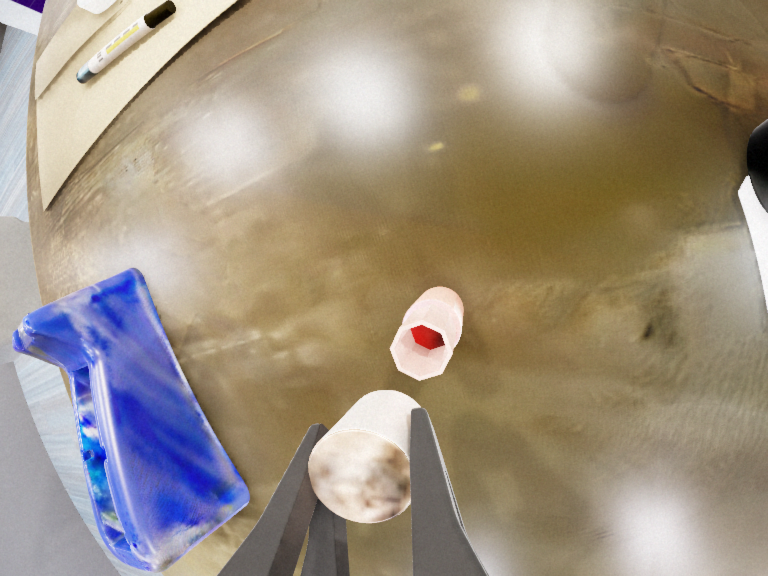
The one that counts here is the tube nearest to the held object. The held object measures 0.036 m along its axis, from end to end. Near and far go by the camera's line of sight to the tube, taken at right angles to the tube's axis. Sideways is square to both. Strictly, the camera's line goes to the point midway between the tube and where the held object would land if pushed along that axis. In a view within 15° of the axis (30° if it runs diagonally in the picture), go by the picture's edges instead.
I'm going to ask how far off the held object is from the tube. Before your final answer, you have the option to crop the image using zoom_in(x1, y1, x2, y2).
zoom_in(270, 246, 600, 576)
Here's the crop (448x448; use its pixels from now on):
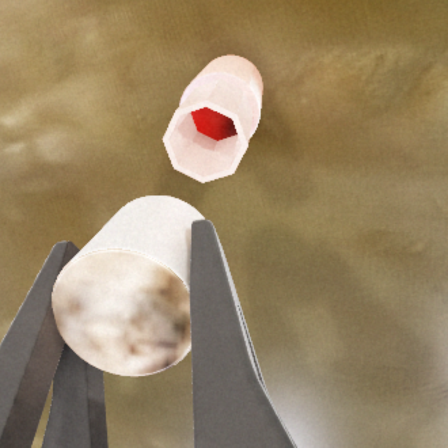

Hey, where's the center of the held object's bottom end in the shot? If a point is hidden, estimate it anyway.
[160, 246]

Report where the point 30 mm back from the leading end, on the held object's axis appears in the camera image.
[129, 303]

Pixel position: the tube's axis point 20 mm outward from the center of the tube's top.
[191, 169]

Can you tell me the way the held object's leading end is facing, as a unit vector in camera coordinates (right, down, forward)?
[0.19, 0.02, 0.98]

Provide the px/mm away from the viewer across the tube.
3.9

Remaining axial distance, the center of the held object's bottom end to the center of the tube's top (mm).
13 mm

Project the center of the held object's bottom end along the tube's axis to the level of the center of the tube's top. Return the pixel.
[171, 223]

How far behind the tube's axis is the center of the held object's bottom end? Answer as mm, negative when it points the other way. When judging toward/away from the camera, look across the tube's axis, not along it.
24

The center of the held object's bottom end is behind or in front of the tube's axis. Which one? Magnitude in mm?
Behind, 24 mm

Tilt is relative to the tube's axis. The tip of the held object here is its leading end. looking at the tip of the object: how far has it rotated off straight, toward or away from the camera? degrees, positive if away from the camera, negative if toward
+8°
